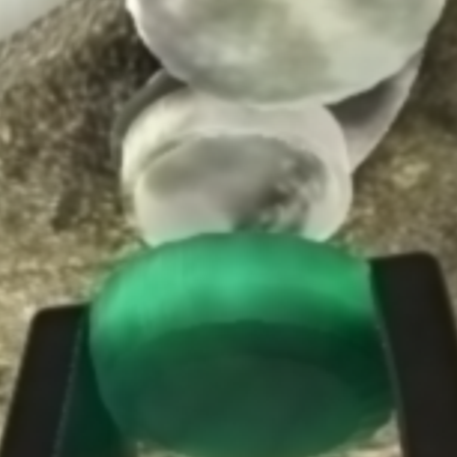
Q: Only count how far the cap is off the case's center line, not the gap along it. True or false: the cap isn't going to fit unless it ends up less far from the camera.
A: False
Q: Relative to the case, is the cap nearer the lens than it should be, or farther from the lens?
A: Nearer
